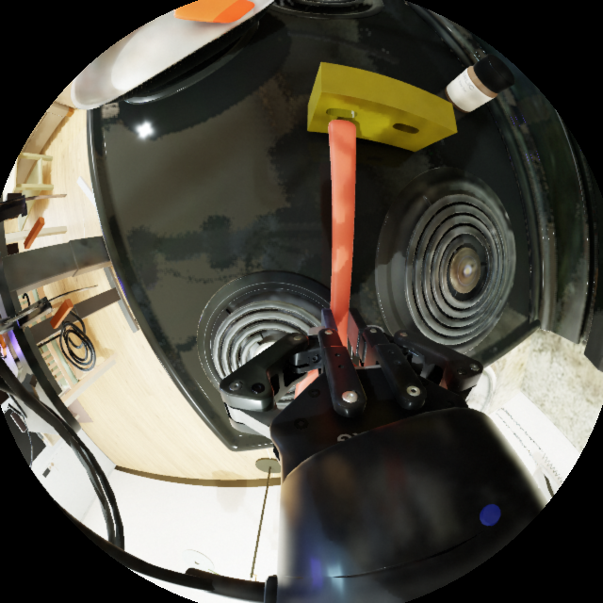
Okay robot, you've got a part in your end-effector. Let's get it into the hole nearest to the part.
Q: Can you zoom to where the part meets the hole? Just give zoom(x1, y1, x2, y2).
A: zoom(280, 70, 400, 190)
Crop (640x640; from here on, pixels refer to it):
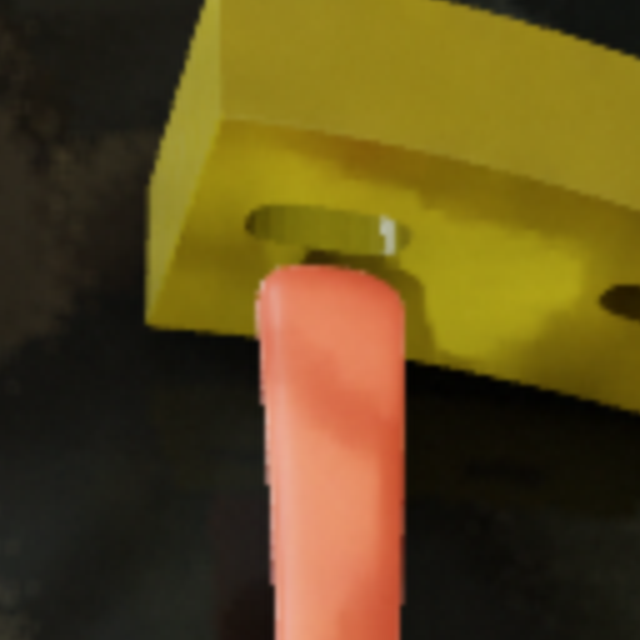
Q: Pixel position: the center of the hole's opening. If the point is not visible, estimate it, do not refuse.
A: (329, 229)
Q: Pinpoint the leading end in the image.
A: (329, 273)
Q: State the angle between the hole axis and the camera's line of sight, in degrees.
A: 58
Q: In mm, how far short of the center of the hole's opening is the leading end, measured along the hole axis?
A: 9.3 mm
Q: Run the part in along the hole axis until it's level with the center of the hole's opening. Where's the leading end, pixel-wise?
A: (327, 221)
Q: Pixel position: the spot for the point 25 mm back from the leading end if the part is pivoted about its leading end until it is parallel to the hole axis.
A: (332, 426)
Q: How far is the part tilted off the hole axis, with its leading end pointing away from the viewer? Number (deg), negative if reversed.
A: -3
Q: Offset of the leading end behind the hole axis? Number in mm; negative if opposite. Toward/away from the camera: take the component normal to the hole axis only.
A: -2.4
